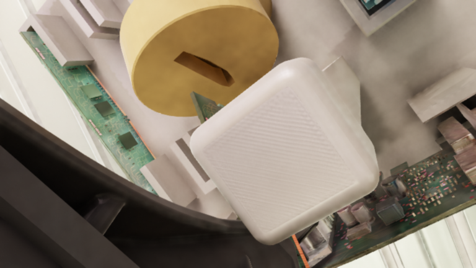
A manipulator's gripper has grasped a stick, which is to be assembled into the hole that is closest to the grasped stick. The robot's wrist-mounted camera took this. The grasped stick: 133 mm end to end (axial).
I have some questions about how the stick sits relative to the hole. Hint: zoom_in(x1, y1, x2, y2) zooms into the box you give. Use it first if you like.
zoom_in(120, 0, 260, 140)
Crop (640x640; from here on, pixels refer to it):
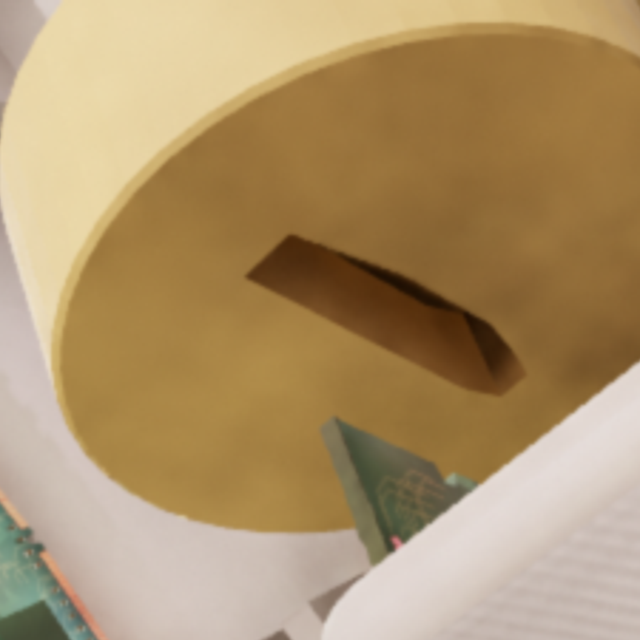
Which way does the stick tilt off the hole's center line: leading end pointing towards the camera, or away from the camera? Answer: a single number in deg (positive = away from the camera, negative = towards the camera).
-0.6
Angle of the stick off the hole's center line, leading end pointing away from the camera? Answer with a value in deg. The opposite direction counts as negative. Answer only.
-0.6
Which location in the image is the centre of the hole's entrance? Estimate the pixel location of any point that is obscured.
(408, 320)
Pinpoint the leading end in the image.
(439, 473)
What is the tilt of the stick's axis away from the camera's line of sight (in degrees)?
56.4
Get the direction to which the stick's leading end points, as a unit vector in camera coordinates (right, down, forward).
[-0.36, -0.81, 0.47]
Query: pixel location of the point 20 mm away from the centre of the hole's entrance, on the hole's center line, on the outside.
(479, 483)
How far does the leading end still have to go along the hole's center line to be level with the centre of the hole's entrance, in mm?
17 mm
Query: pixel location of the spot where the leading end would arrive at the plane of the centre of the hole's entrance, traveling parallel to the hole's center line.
(379, 332)
